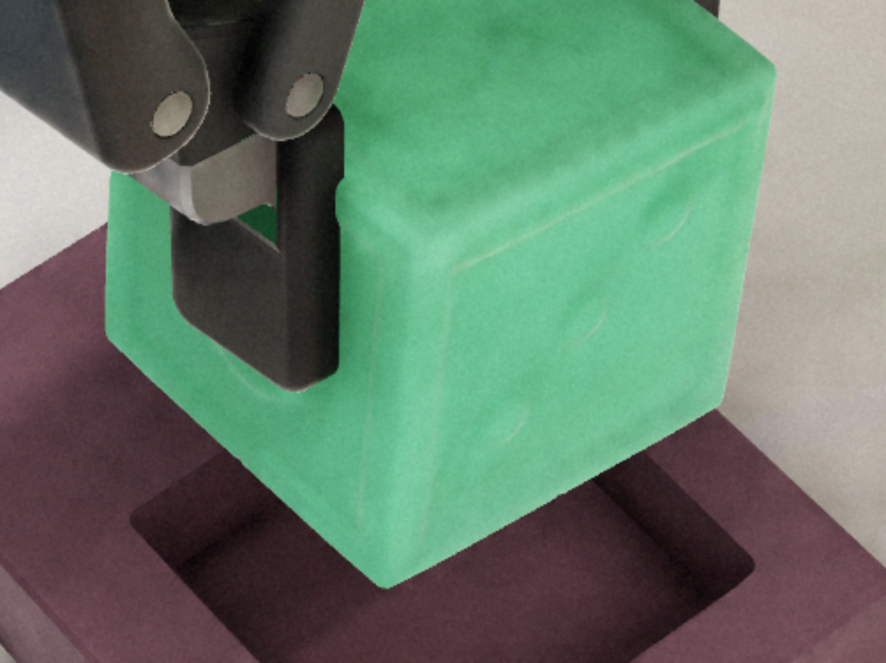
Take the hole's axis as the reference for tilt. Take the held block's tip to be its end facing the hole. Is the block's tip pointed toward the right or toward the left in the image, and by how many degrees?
Toward the left, 6°
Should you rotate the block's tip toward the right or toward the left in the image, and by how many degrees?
Toward the right, 6°
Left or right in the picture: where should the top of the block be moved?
Left
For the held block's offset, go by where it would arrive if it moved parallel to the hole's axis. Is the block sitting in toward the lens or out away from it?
out
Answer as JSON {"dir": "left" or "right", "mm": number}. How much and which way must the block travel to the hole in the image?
{"dir": "right", "mm": 2.4}
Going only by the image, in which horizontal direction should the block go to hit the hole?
Rightward
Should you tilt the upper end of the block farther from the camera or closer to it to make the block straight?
closer
